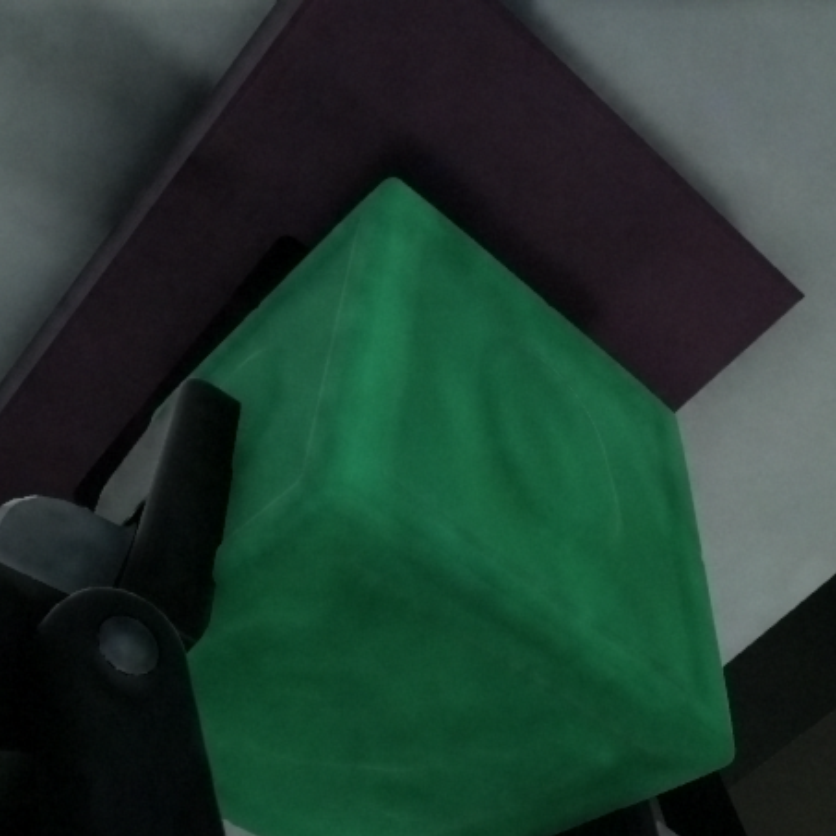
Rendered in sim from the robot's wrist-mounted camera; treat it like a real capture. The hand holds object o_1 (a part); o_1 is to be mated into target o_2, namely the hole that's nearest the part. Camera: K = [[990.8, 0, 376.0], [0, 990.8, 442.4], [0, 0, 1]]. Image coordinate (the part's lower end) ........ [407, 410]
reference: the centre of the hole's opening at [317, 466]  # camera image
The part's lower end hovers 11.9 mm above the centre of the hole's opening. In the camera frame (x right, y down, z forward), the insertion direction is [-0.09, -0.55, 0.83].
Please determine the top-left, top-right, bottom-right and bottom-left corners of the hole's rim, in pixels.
[285, 228], [566, 436], [342, 645], [66, 497]
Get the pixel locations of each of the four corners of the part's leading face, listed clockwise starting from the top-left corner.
[393, 164], [681, 412], [417, 582], [151, 409]
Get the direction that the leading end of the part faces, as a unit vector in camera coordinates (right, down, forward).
[0.10, -0.67, 0.73]
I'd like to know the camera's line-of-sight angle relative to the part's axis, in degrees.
40.8
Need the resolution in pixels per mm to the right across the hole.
6.2
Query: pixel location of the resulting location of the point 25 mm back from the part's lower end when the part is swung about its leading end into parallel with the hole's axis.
[431, 518]
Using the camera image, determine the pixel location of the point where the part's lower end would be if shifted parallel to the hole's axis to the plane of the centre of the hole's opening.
[399, 370]
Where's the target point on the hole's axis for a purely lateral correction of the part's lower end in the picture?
[320, 511]
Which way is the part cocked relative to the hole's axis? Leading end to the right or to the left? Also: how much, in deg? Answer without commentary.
11.6° right
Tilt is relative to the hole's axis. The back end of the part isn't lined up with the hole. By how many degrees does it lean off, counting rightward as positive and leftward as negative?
-11.6°
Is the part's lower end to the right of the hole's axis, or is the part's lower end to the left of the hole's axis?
Right
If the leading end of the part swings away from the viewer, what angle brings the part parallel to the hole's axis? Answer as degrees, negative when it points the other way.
7.8
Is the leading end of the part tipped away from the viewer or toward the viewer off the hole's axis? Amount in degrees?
7.8° toward
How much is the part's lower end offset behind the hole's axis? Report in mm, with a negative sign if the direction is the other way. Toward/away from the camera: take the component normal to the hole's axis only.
-15.9
